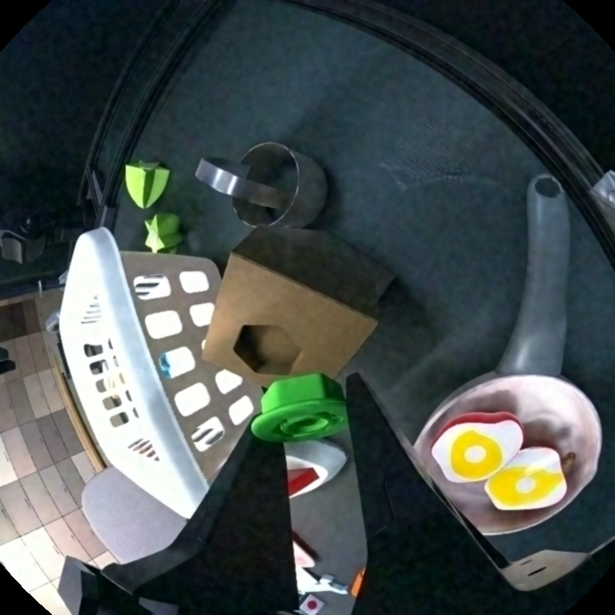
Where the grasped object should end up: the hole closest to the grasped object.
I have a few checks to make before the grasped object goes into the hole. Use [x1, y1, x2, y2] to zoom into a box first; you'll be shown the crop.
[170, 250, 430, 510]
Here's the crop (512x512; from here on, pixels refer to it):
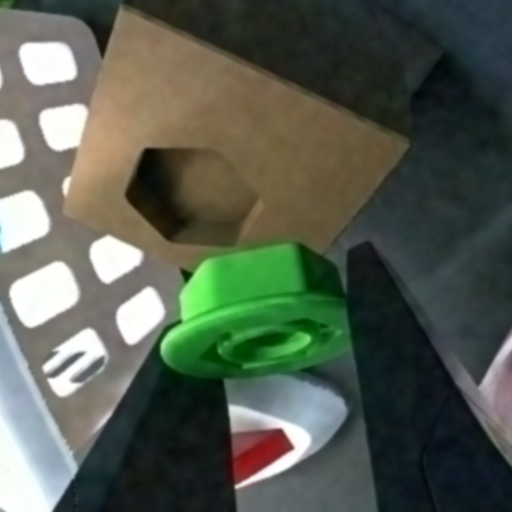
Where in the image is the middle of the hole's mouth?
(191, 200)
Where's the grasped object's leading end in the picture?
(258, 280)
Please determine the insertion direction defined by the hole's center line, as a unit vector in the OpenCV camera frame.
[0.14, -0.54, 0.83]
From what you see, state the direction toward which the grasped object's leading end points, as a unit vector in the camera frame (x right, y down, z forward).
[-0.17, -0.72, 0.67]
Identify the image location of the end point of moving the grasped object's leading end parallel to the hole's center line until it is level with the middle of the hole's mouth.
(272, 212)
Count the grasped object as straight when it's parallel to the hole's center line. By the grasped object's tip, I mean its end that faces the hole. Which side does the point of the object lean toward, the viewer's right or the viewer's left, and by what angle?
The viewer's left, 21°
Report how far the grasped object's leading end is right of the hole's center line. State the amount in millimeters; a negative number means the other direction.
15.7
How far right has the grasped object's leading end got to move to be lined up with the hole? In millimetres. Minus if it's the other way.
-15.7
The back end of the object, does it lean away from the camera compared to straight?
Yes
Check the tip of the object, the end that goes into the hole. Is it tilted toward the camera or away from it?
Toward the camera
